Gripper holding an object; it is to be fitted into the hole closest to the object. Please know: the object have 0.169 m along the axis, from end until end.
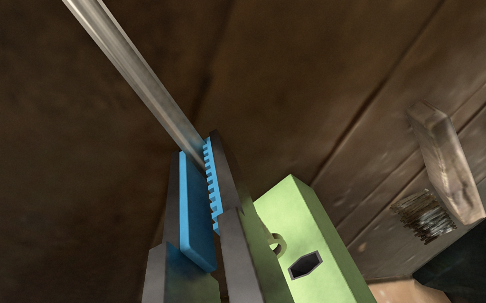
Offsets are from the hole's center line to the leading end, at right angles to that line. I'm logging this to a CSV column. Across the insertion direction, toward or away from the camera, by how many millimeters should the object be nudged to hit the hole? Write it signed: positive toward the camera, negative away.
7.9

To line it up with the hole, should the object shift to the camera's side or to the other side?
the camera's side

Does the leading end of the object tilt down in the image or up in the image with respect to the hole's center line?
down

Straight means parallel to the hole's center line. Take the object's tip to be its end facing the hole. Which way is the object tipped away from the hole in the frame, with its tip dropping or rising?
dropping
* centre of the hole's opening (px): (304, 265)
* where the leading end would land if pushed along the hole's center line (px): (293, 261)
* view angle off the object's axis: 37 degrees
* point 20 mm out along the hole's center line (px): (285, 259)

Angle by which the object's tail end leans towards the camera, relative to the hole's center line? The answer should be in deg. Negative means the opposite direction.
5
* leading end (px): (277, 255)

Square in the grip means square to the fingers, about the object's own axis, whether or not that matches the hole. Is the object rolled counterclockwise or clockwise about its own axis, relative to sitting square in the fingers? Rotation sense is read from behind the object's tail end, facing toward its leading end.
counterclockwise
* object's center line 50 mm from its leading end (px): (236, 201)
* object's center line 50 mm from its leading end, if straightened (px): (213, 233)
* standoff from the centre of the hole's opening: 17.0 mm
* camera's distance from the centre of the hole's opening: 17.5 cm
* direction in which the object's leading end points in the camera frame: [0.46, 0.72, 0.53]
